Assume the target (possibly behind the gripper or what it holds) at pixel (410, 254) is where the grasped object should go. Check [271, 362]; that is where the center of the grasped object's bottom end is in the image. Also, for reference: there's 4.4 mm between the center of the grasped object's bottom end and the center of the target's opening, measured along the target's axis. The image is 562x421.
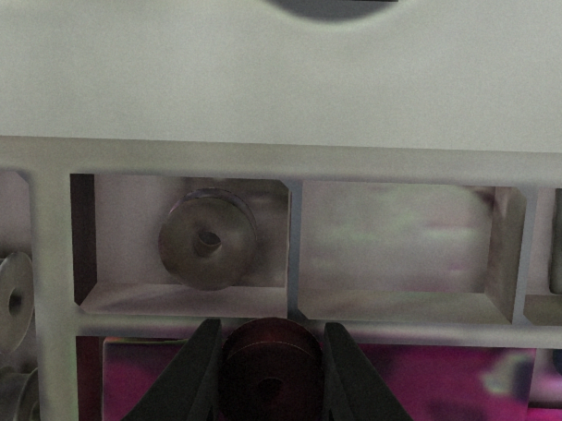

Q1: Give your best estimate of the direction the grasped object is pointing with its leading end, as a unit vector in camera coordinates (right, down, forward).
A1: [0.00, -0.29, 0.96]

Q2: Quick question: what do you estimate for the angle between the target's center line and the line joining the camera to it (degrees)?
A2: 25°

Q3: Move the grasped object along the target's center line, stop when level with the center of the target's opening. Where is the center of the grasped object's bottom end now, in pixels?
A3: [271, 350]

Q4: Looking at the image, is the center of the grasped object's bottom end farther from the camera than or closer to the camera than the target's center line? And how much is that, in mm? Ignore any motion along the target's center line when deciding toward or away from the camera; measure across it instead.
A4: Farther, 12 mm

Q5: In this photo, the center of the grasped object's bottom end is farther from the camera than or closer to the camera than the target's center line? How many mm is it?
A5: Farther, 12 mm

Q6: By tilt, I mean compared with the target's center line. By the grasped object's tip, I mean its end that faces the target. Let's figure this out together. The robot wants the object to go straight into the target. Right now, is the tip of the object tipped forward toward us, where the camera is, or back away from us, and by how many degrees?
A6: Forward toward us, 6 degrees.

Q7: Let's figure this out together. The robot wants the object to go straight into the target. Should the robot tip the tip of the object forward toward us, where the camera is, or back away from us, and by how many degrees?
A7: Back away from us, 6 degrees.

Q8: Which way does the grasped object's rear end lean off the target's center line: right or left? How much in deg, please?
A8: Left, 2°

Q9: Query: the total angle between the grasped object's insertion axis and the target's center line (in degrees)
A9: 6°
